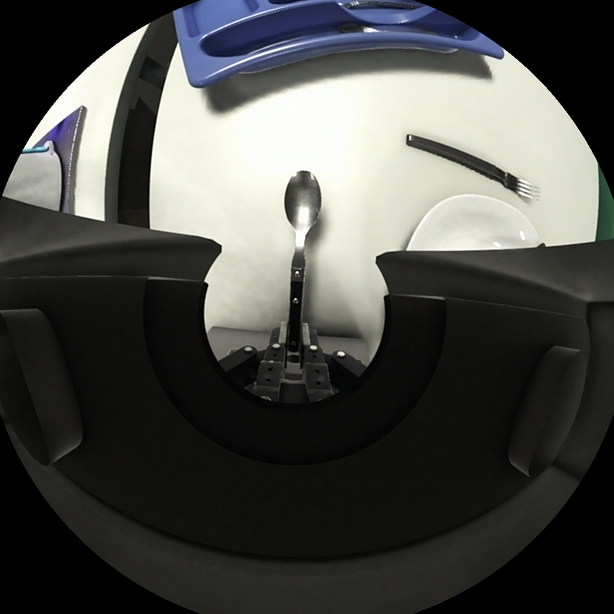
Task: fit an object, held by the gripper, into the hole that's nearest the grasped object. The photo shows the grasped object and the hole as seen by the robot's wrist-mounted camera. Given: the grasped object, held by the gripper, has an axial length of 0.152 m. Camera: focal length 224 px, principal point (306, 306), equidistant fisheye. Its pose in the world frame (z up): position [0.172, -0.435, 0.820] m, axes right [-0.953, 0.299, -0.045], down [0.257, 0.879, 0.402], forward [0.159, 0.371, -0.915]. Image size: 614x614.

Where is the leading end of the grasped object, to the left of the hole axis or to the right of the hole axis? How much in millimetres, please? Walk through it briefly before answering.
Leading end at (293, 352), hole at (294, 358)
Gap along the axis ≈ 9.5 mm
Pushed straight in, it lands at (293, 360)
Its miss has a component of 1.9 px left
Scale that way ≈ 1.07 px/mm
Offset = 1.9 / 1.07 = 1.8 mm
=> Left, 1.8 mm
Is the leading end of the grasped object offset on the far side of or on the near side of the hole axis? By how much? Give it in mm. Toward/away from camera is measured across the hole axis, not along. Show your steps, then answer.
Leading end at (293, 352), hole at (294, 358)
Gap along the axis ≈ 9.5 mm
Pushed straight in, it lands at (293, 360)
Its miss has a component of 1.5 px to the near side
Scale that way ≈ 0.64 px/mm
Offset = 1.5 / 0.64 = 2.3 mm
=> Near side, 2.3 mm
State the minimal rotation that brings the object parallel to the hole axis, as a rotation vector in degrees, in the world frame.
[0, 0, 0]
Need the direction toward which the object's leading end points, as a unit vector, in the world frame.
[0.37, 0.93, 0.00]
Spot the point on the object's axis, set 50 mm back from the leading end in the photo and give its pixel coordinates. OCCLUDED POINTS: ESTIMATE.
(296, 301)
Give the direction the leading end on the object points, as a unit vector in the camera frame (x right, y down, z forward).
[-0.07, 0.91, 0.40]
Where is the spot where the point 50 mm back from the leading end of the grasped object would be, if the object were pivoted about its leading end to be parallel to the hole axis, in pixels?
(296, 301)
